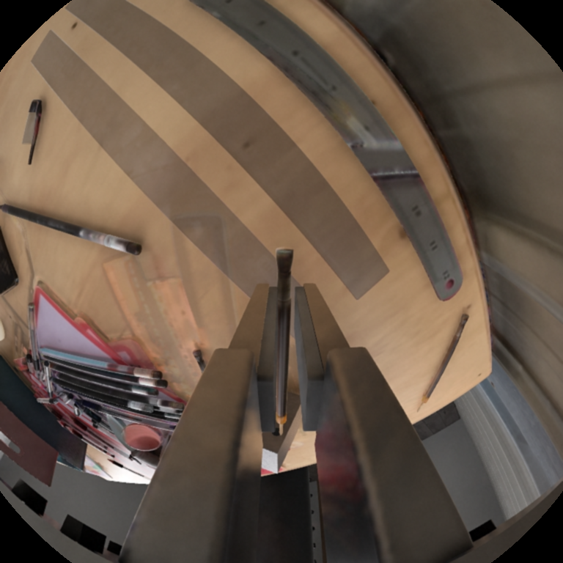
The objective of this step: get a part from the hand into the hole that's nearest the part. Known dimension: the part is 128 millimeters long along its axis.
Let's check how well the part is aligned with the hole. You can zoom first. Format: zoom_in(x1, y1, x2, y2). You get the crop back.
zoom_in(240, 380, 340, 480)
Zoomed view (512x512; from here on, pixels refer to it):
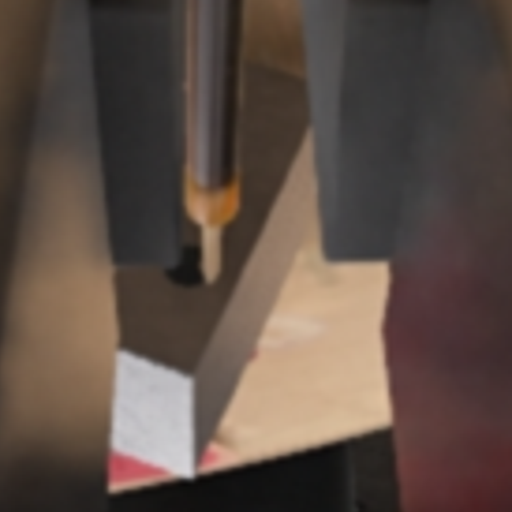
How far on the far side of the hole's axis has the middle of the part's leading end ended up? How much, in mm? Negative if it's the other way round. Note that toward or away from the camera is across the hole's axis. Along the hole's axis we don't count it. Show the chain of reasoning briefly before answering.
Leading end at [210, 280], hole at [188, 265]
Gap along the axis ≈ 1.7 mm
Pushed straight in, it lands at [210, 285]
Its miss has a component of 19.5 px nearer to the camera
Scale that way ≈ 6.27 px/mm
Offset = 19.5 / 6.27 = 3.1 mm
So: -3.1
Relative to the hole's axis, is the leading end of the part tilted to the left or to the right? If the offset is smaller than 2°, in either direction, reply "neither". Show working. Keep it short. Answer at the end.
Leading end at [210, 280]
50 mm back along its center line: [215, 70]
If it were straight, that would be at [215, 70]
The difference has a component of 0.1 px to the right
At about 9.77 px/mm, that's 0.1 / 9.77 = 0.0 mm
Its rear end leans asin(0.0 / 50) = 0° that way
So: neither
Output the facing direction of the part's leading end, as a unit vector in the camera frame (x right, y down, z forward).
[-0.01, 0.89, 0.46]
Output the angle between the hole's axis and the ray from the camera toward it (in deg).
27
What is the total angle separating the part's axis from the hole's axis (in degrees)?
0
